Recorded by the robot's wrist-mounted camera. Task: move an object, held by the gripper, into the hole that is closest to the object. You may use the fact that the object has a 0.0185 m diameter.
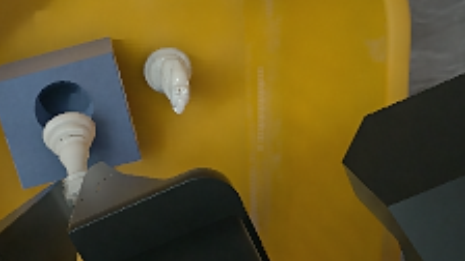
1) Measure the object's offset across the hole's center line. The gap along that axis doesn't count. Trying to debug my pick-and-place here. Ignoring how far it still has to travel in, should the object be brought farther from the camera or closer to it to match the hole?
Closer

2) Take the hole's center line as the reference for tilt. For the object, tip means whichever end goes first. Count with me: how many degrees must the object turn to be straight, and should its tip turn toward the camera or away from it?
24 degrees, away from the camera.

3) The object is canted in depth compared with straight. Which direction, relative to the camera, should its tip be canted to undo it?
Away from the camera

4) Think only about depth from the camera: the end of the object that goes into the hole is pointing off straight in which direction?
Toward the camera

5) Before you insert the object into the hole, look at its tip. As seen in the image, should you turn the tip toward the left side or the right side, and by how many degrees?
The right side, 14 degrees

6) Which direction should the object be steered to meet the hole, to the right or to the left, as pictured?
It should be steered to the left.
